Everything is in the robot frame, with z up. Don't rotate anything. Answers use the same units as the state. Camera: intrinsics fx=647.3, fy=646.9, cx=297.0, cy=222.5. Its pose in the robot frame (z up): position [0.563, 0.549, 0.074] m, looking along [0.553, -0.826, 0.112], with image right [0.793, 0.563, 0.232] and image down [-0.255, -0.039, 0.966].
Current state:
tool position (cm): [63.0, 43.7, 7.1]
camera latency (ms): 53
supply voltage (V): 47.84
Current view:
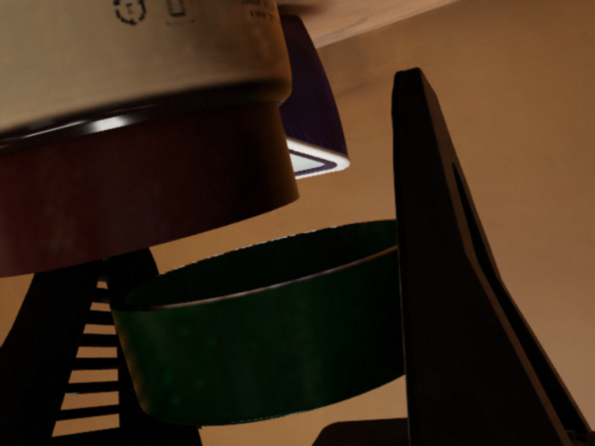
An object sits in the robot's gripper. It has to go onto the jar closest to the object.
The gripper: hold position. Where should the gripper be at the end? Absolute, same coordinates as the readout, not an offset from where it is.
[63.0, 43.7, 7.1]
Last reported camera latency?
53 ms
